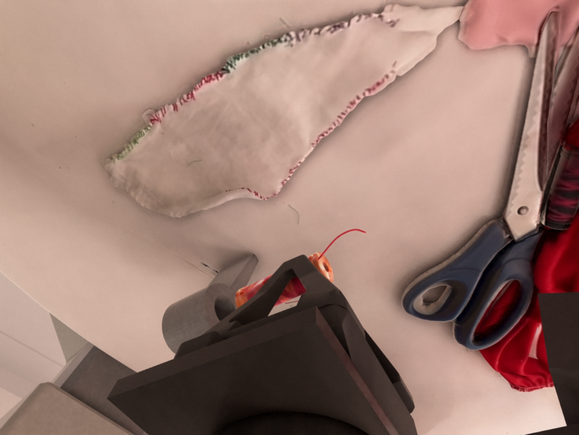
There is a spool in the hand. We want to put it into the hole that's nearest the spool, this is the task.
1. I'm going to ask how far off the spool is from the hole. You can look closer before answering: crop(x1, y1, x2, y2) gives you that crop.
crop(200, 220, 390, 410)
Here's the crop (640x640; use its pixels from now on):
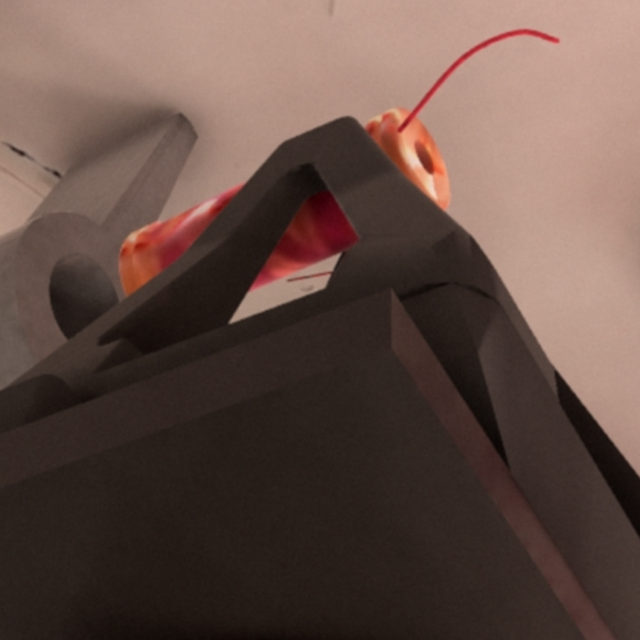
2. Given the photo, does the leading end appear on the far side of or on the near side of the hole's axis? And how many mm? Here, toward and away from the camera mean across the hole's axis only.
4 mm to the near side
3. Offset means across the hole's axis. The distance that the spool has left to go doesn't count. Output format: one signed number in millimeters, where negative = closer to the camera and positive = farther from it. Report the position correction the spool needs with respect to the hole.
4
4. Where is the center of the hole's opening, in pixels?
[86, 304]
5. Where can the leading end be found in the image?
[149, 281]
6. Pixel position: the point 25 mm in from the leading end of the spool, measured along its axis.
[257, 232]
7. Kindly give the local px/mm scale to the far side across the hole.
3.3
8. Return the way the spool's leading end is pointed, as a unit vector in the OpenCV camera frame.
[-0.82, 0.44, 0.36]
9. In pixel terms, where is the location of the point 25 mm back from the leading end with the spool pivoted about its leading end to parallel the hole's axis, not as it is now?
[257, 233]
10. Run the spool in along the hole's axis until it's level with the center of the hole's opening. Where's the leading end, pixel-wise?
[76, 313]
